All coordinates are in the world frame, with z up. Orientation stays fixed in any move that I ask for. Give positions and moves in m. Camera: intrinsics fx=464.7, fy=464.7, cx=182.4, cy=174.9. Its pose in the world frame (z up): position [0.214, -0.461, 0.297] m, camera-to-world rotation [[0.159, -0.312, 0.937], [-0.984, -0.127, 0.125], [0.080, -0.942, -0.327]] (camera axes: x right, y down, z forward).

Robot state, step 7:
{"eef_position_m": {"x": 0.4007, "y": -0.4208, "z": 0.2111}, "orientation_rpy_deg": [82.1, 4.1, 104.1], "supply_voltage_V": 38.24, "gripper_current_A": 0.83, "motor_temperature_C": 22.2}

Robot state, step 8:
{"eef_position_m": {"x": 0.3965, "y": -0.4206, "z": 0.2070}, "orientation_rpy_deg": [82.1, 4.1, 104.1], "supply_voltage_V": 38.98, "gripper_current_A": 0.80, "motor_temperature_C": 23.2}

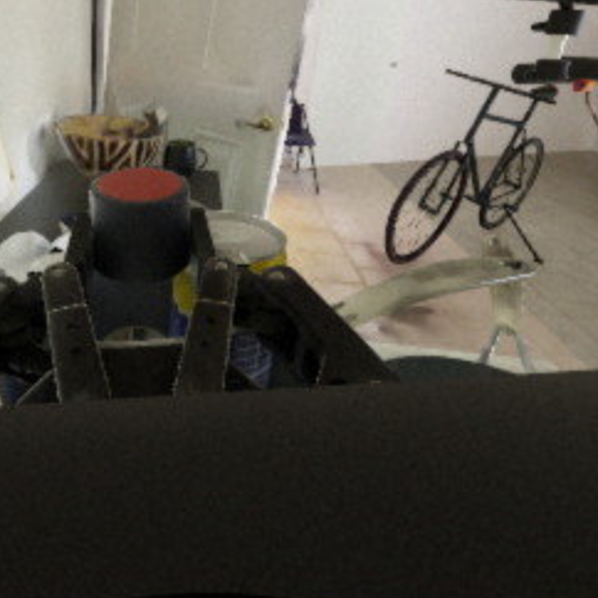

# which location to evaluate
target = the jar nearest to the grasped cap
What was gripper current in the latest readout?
0.80 A
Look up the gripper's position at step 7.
{"x": 0.4007, "y": -0.4208, "z": 0.2111}
